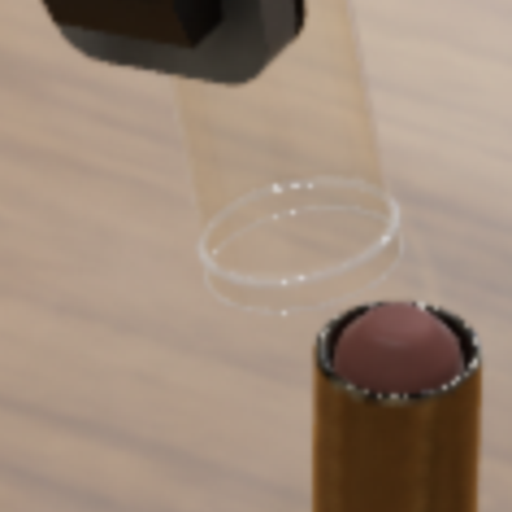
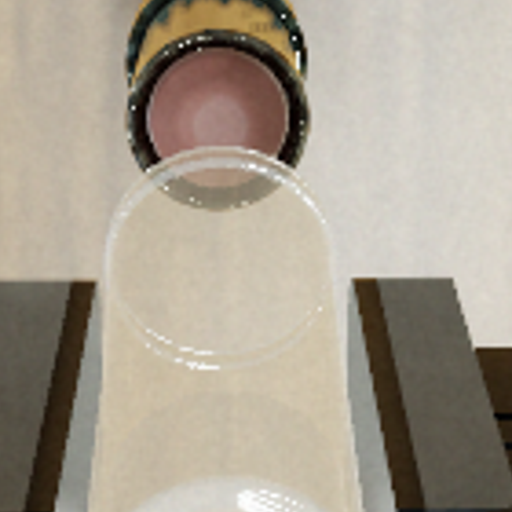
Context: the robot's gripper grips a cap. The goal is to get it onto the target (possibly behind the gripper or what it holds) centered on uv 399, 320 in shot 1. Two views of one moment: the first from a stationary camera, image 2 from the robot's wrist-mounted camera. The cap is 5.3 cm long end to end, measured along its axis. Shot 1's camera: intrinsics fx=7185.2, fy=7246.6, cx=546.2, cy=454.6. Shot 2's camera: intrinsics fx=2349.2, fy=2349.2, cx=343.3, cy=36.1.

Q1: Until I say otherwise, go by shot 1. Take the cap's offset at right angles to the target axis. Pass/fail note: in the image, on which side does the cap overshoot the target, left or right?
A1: Left

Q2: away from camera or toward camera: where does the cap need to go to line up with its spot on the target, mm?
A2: toward camera, 4.5 mm

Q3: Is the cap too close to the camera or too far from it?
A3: Too far

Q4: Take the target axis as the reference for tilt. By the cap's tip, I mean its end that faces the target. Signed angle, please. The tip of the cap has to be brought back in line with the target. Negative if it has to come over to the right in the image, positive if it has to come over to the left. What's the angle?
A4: 10.7°

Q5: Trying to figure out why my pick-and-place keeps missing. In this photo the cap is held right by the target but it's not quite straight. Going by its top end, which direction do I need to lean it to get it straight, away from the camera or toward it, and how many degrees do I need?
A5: Toward the camera, 5.8°

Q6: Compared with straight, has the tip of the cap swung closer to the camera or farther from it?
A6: closer
